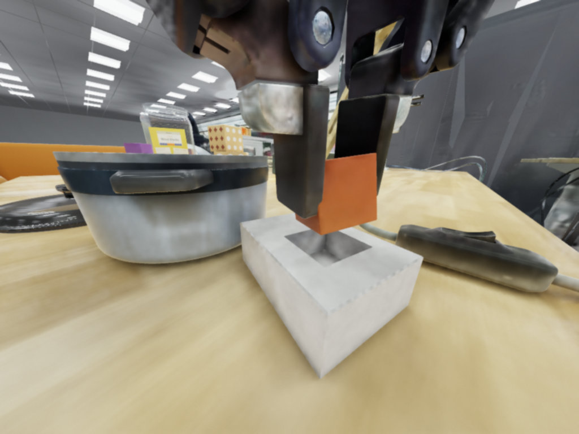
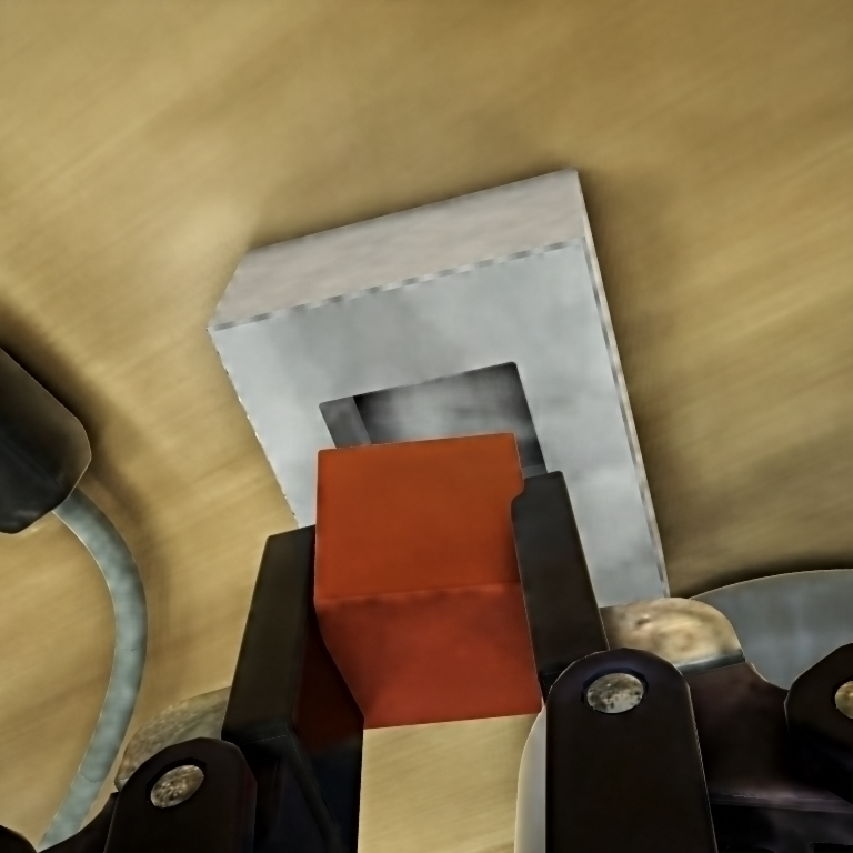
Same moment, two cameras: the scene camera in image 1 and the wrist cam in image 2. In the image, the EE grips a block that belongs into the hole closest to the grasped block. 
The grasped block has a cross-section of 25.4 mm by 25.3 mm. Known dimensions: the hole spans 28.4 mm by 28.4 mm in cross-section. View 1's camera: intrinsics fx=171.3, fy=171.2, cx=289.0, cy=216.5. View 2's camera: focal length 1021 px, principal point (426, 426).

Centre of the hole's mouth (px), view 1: (325, 241)
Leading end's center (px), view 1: (332, 220)
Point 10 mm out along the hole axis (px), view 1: (327, 220)
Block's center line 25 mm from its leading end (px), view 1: (327, 161)
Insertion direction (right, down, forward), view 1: [-0.02, 0.94, 0.33]
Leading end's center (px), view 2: (422, 508)
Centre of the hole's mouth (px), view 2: (443, 464)
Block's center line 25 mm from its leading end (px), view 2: (435, 660)
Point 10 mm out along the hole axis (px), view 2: (438, 508)
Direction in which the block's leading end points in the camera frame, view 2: [-0.06, -0.65, 0.76]
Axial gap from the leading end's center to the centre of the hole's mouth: 10 mm
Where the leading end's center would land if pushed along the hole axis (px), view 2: (428, 464)
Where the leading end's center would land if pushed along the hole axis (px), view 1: (330, 240)
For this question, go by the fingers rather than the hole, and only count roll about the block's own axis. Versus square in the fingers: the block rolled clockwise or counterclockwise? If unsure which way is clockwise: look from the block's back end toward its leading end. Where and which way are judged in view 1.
Clockwise
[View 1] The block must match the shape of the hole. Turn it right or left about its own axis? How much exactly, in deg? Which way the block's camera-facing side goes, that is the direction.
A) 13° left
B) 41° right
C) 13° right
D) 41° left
C
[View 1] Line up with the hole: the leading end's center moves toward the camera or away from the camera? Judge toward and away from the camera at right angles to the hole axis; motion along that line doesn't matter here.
Toward
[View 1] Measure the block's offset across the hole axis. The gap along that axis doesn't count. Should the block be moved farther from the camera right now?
No
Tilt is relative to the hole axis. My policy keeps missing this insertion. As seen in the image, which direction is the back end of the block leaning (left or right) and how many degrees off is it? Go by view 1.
Left, 10 degrees
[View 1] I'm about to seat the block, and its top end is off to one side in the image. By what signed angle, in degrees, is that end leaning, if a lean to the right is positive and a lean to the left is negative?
-10°
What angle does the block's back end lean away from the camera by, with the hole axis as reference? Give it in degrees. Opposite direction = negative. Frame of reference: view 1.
1
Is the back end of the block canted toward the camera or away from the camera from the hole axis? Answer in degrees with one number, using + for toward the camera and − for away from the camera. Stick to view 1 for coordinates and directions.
-1
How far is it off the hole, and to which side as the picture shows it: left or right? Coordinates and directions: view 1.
2 mm to the right
